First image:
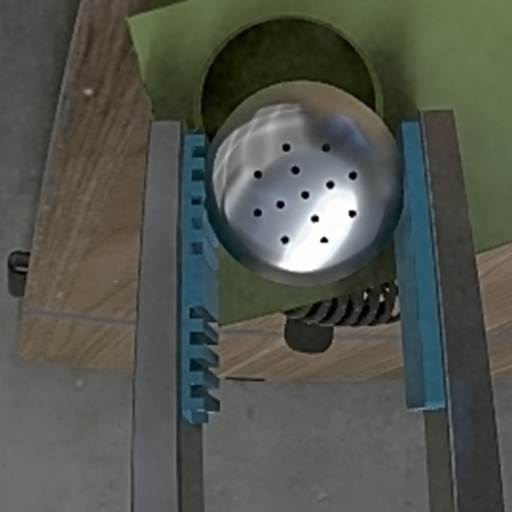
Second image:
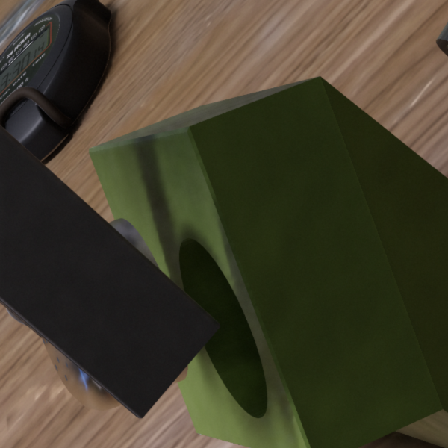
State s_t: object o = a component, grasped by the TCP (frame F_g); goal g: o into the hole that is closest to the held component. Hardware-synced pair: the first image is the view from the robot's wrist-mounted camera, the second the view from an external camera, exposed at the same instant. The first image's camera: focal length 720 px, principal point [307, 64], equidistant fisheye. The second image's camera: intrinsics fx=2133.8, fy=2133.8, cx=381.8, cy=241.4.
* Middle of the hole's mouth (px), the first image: [288, 110]
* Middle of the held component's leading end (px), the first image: [301, 171]
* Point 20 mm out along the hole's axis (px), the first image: [288, 118]
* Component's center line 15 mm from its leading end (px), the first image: [304, 187]
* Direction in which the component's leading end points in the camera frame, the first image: [-0.03, -0.02, 1.00]
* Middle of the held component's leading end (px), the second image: [150, 299]
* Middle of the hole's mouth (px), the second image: [222, 328]
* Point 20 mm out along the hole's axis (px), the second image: [129, 367]
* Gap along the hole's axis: 11.4 mm
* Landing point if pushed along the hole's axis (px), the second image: [203, 277]
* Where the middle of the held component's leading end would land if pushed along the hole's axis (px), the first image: [300, 162]
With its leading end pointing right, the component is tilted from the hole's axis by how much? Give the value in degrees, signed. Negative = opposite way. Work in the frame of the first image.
-0.4
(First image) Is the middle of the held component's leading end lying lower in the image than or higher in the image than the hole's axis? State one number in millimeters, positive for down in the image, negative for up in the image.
10.5
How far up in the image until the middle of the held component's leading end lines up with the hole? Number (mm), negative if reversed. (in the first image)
10.5
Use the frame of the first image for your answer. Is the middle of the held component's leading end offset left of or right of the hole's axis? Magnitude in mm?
Right, 2.4 mm
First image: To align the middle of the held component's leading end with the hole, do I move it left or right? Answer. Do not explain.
Left
